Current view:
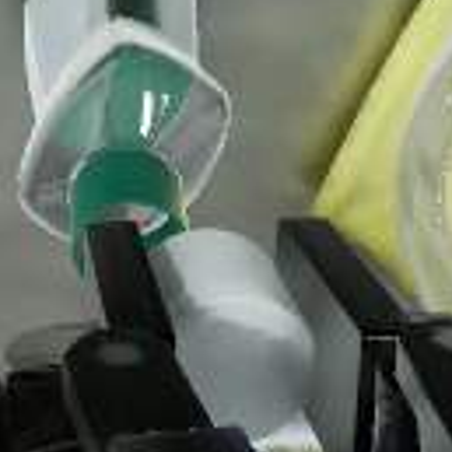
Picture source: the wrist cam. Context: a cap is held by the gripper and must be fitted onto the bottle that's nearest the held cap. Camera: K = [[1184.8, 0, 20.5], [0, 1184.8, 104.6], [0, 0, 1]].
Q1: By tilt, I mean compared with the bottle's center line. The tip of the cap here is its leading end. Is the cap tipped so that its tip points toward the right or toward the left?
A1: Its tip points toward the left.
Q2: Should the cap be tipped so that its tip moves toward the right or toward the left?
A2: Its tip should move toward the right.
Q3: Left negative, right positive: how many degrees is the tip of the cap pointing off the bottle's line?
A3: -7°
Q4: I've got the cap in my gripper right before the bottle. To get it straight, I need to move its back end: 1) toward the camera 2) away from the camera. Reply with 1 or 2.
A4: 2
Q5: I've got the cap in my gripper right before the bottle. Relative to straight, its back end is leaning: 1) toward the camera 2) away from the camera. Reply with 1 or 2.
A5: 1
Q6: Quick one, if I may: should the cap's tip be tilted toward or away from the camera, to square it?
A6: Toward
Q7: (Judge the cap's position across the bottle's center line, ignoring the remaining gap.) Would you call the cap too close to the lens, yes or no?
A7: Yes
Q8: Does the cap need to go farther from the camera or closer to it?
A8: Farther from the camera, by 11.8 mm.
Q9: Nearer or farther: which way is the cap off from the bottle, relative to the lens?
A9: Nearer
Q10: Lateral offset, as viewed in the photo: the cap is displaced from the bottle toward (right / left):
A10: Right
